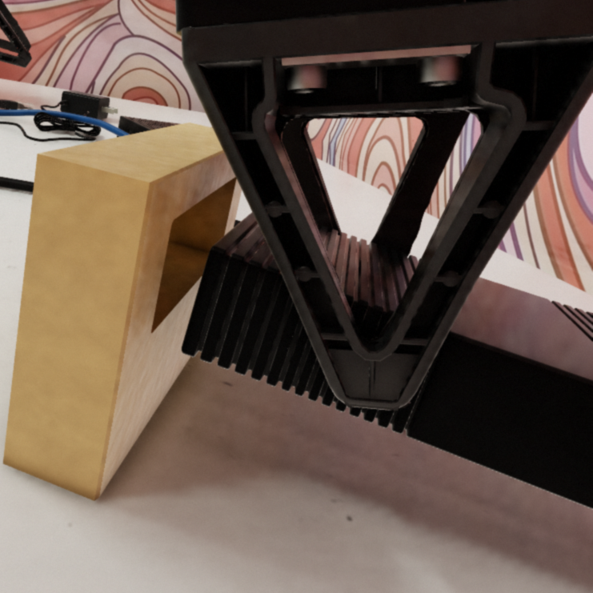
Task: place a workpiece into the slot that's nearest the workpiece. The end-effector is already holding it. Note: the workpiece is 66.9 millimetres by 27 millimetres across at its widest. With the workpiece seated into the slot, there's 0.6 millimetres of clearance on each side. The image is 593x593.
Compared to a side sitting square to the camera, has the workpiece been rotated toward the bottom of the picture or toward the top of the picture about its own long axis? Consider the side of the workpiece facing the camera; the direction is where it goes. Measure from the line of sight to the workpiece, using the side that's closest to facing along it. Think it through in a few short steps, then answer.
Across its leading end, its midline runs from (211, 307) to (238, 219)
Square to the camera, that would run from (208, 310) to (240, 218)
So it's rolled about 17° toward the bottom of the picture
Answer: Down

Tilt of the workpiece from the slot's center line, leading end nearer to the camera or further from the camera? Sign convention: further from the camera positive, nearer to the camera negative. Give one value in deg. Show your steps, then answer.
Leading end at (224, 264)
50 mm back along its center line: (405, 327)
If it were straight, that would be at (409, 317)
The difference has a component of 0.3 px further from the camera
At about 0.67 px/mm, that's 0.3 / 0.67 = 0.4 mm
Its rear end leans asin(0.4 / 50) = 0° that way
Answer: 0

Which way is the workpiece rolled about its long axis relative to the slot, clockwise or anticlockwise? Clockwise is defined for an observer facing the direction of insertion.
Clockwise

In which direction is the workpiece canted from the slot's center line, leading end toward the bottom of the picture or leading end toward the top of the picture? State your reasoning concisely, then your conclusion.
Leading end at (224, 264)
50 mm back along its center line: (405, 327)
If it were straight, that would be at (409, 317)
The difference has a component of 11.3 px toward the bottom of the picture
At about 3.87 px/mm, that's 11.3 / 3.87 = 2.9 mm
Its rear end leans asin(2.9 / 50) = 3° that way, so its leading end points toward the top of the picture
Answer: Up

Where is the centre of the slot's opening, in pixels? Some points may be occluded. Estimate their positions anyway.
(201, 241)

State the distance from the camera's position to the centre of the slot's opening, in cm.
16.1 cm

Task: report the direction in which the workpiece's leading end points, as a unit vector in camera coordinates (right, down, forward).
[-0.92, -0.31, 0.23]

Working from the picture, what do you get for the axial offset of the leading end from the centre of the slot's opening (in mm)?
8.0

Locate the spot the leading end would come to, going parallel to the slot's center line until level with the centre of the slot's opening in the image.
(197, 256)
